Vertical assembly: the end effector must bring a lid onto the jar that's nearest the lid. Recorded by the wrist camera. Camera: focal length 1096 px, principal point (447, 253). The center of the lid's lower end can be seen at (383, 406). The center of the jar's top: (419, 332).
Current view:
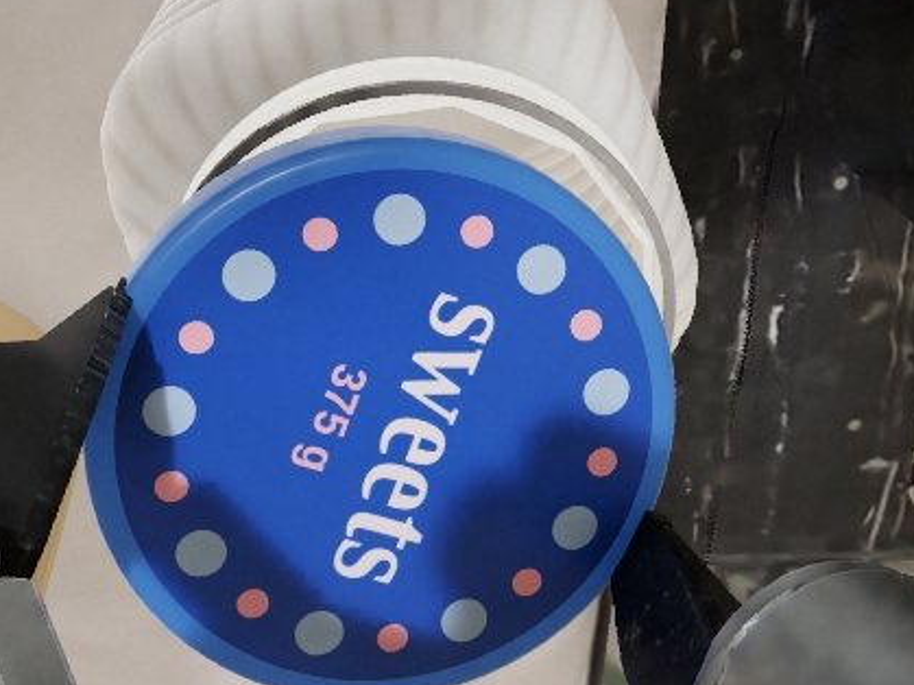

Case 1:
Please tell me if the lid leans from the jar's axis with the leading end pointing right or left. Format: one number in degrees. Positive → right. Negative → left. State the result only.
-8.3
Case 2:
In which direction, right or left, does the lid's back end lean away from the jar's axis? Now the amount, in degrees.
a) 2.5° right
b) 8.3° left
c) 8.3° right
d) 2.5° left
c
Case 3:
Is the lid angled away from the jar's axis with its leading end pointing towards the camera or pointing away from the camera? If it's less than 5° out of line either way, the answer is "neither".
away
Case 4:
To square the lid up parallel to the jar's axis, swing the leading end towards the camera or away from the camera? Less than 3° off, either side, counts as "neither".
towards
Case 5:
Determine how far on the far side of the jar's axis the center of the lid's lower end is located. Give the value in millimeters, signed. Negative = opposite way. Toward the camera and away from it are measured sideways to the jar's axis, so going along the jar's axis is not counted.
5.6
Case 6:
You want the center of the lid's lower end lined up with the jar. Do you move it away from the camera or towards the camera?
towards
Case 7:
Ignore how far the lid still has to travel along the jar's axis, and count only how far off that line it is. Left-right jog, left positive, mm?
-6.0 mm
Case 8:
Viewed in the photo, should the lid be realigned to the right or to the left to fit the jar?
Right
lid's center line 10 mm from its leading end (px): (393, 430)
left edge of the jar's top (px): (155, 341)
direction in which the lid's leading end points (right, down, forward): [-0.19, -0.22, 0.96]
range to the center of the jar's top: 18.1 cm
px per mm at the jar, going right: 6.1
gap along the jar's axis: 13.0 mm
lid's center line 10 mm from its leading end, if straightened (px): (383, 445)
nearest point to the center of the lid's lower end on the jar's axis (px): (421, 375)
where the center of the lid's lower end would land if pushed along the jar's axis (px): (383, 361)
